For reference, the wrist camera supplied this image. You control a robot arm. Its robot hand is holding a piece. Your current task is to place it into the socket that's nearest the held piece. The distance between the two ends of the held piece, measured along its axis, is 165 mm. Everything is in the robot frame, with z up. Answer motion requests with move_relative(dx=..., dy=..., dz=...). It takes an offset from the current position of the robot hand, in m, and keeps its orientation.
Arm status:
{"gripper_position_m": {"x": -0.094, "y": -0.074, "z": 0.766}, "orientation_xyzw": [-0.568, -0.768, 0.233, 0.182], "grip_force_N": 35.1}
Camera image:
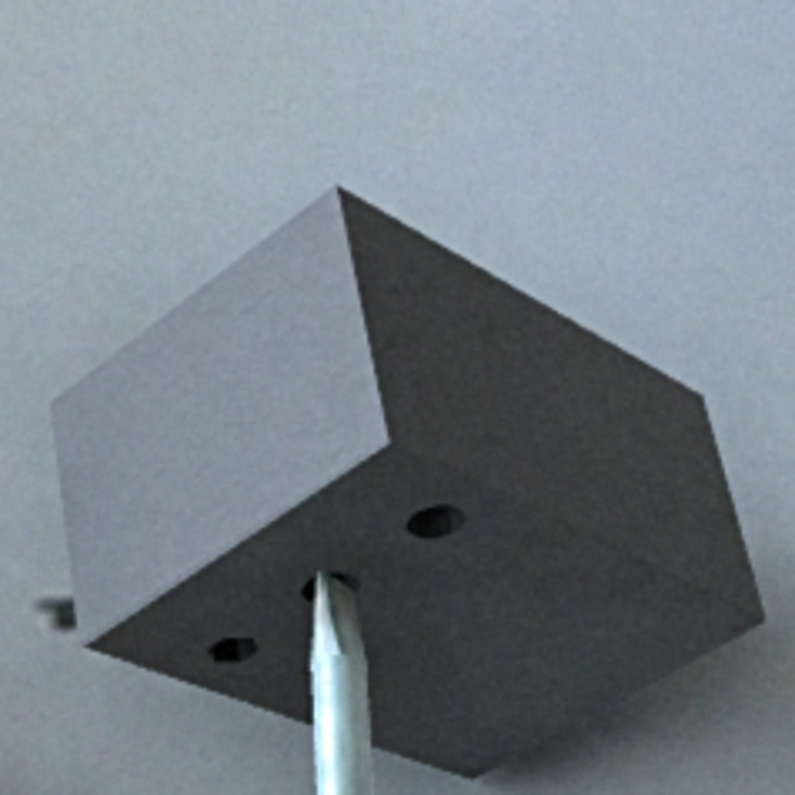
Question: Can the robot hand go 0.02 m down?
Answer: move_relative(dx=0.000, dy=0.000, dz=-0.020)
